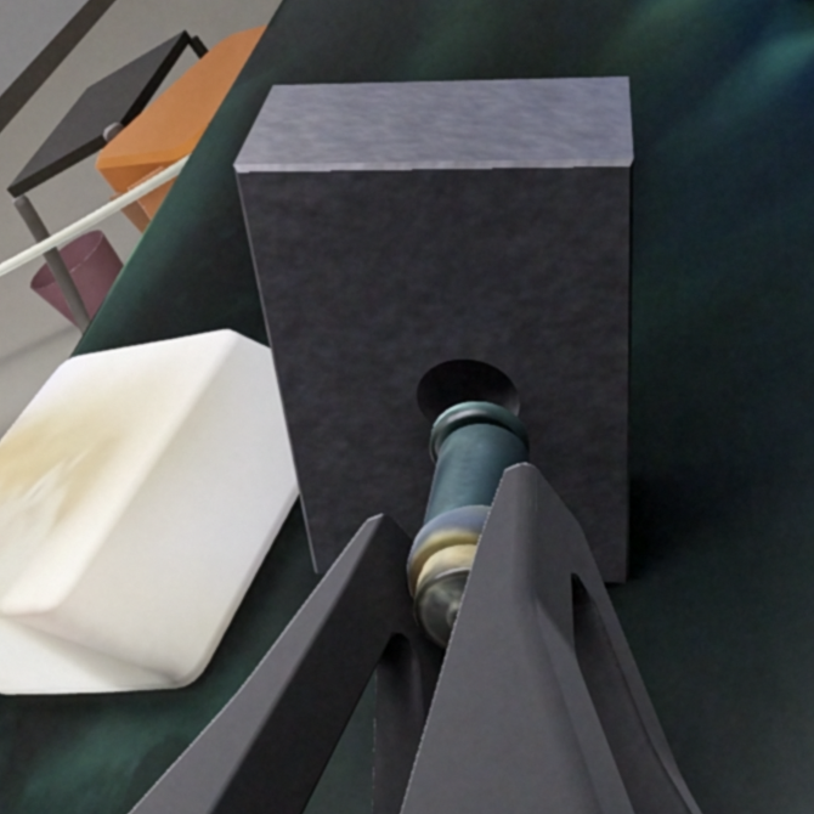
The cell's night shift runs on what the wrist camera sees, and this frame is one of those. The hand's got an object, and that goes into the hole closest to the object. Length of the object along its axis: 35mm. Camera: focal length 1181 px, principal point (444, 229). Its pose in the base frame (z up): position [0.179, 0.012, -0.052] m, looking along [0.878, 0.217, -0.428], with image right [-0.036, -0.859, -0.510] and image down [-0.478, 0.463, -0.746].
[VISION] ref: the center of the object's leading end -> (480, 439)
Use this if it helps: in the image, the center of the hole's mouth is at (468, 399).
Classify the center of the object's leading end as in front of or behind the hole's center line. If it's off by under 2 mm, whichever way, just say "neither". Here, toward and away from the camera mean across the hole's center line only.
In front
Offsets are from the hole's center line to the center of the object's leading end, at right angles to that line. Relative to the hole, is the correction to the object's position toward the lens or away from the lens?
Away from the lens
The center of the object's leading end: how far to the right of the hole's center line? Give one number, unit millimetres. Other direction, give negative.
2.6
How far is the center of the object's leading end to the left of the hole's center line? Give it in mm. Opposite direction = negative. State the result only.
-2.6
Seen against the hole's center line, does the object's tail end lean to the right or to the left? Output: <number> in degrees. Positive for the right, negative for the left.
0
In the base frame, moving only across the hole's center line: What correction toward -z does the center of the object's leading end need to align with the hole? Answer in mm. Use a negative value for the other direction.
2.0
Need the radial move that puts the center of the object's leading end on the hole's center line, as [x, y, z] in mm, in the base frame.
[0.7, 4.5, -2.0]
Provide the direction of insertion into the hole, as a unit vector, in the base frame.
[0.99, -0.16, 0.00]
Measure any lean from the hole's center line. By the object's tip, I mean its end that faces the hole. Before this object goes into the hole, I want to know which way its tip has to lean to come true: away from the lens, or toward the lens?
Toward the lens
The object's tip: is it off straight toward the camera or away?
Away, by 5°.
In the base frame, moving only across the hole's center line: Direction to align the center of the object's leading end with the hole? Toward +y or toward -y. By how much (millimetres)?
4.5 mm +y
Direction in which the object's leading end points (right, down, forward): [0.10, -0.48, 0.87]
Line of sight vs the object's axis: 39 deg
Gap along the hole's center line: 13.1 mm
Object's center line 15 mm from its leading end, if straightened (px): (472, 517)
